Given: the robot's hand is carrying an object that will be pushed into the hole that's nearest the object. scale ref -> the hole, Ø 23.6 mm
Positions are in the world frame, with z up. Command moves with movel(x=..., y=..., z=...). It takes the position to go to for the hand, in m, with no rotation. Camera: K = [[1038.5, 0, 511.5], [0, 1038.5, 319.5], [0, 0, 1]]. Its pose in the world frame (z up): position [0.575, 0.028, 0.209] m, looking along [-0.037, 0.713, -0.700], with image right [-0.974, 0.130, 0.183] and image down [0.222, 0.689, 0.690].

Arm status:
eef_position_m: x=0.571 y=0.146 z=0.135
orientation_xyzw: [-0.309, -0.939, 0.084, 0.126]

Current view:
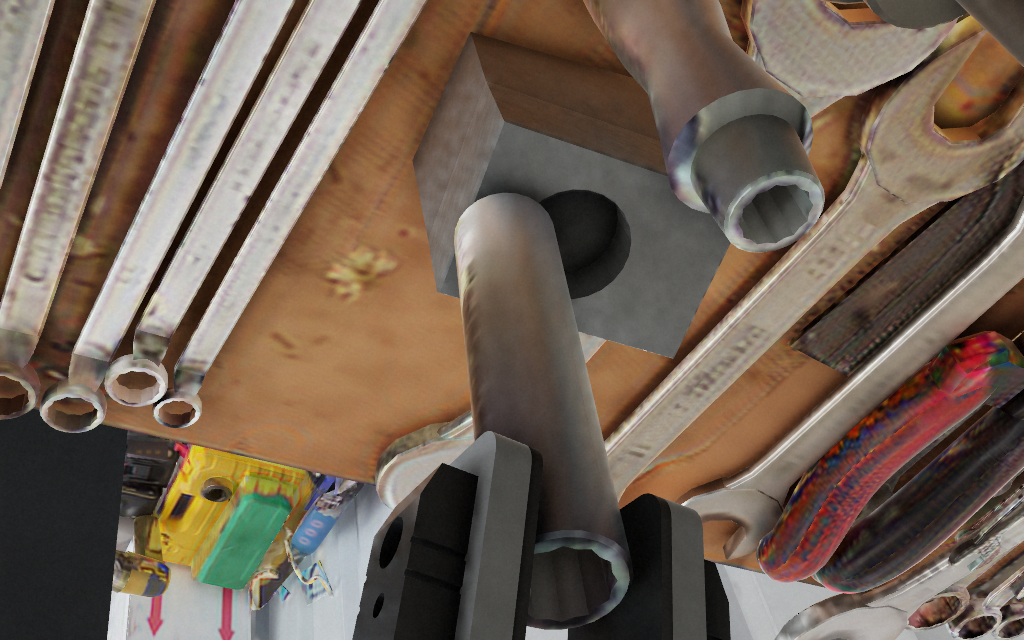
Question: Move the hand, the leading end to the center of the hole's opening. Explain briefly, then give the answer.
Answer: Now at x=0.571 y=0.146 z=0.135
Move by x=-0.013 y=0.006 z=0.000
x: 0.571 - 0.013 = 0.558
y: 0.146 + 0.006 = 0.152
z: 0.135 + 0.000 = 0.135
Answer: movel(x=0.558, y=0.152, z=0.135)
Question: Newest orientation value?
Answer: [-0.309, -0.939, 0.084, 0.126]
